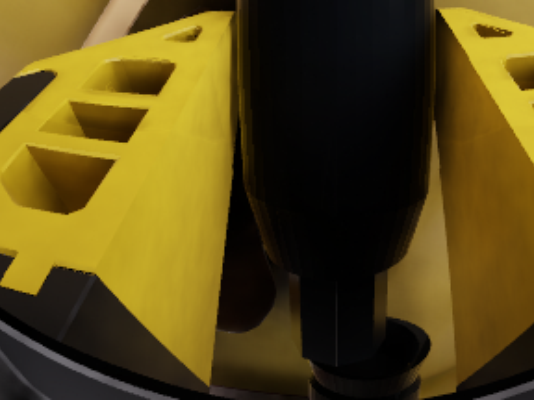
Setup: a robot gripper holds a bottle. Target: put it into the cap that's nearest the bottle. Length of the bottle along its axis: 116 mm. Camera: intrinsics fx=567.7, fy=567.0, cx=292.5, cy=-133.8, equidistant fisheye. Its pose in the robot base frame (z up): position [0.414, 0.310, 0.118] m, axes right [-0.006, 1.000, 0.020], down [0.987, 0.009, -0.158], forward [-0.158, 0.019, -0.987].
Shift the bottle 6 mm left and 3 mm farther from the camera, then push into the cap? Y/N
No. That move goes the wrong way. Shift the bottle 6 mm right and 3 mm farther from the camera. Then push it straight in.

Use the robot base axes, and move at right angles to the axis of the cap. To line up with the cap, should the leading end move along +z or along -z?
-z

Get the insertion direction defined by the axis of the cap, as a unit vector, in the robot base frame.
[1.00, 0.00, -0.01]

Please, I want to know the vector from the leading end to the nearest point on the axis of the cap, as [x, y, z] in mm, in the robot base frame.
[0.0, 6.7, -2.0]

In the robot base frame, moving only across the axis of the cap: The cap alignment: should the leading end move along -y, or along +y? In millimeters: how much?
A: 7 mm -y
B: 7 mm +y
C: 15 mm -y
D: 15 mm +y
B

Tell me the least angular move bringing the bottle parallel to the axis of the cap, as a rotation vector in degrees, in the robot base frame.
[0, 0, -1]
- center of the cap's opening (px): [368, 346]
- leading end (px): [338, 339]
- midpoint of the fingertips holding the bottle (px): [336, 34]
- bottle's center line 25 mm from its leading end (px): [339, 242]
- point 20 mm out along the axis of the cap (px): [373, 274]

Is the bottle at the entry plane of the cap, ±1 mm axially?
no
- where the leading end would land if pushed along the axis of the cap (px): [337, 353]
